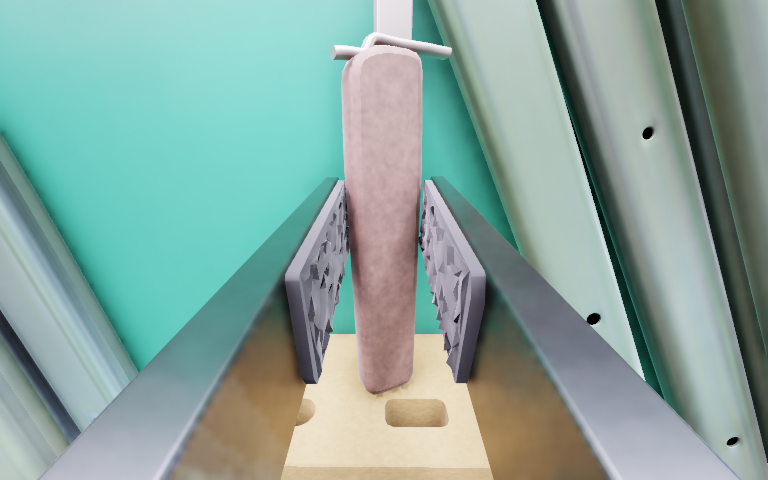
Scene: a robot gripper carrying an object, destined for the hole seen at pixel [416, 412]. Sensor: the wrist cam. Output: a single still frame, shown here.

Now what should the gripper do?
Twist the object 26 degrees clockwise, as seen from its tail end. Shift the object 10.0 mm to the right and 11.5 mm nearer to the camera. Then push it straight in.

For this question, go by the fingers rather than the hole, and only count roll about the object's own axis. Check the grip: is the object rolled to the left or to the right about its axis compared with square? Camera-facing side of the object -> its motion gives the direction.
Right
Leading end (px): [386, 383]
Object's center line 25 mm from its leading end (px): [385, 319]
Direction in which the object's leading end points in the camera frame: [0.01, 0.97, 0.25]
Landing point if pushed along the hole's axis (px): [386, 384]
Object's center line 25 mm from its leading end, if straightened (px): [385, 319]
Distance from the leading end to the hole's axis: 15.2 mm
